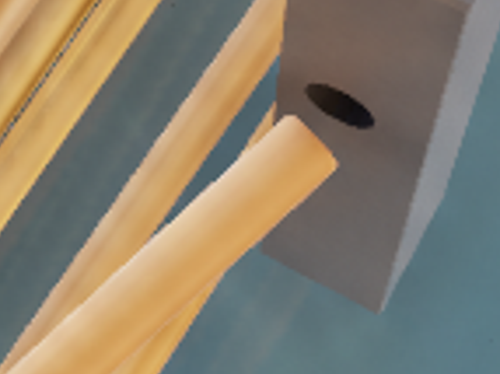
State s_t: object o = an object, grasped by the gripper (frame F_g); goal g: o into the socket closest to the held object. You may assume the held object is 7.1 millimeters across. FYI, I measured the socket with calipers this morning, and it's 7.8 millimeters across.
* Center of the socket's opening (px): (339, 106)
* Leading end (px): (314, 139)
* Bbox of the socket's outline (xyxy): [305, 83, 374, 128]
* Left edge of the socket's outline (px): (305, 86)
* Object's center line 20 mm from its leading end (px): (165, 276)
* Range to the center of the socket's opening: 21.5 cm
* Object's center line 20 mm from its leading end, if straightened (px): (218, 310)
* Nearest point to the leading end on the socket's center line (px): (320, 139)
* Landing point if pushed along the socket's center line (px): (333, 105)
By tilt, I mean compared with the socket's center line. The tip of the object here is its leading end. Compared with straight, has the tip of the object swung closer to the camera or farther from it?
closer
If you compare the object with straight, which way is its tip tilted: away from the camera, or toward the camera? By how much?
Toward the camera, 14 degrees
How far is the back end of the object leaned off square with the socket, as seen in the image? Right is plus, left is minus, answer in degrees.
-18°
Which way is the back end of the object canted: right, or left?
It's canted left.
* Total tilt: 23 deg
